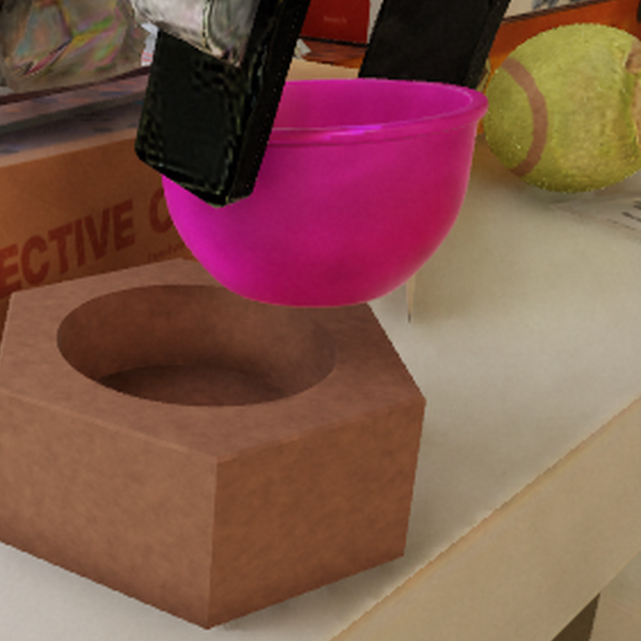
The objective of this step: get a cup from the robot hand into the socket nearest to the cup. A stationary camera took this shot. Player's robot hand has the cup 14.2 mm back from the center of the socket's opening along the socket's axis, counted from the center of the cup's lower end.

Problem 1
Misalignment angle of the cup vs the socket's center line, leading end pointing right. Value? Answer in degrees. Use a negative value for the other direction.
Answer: 4

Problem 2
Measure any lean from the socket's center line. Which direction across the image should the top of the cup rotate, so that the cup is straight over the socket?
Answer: Right

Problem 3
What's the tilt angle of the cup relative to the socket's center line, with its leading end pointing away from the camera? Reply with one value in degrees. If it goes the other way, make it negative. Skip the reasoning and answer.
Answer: -4

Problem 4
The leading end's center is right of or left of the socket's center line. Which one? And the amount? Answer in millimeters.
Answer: 21.2 mm right

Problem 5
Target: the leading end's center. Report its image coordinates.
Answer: (308, 279)

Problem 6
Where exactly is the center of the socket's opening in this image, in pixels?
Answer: (193, 337)

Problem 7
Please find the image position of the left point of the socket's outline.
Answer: (58, 326)

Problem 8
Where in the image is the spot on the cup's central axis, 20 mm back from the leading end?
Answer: (309, 178)

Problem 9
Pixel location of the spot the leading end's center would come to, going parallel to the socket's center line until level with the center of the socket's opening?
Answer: (302, 345)

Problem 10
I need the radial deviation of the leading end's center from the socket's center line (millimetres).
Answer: 21.2
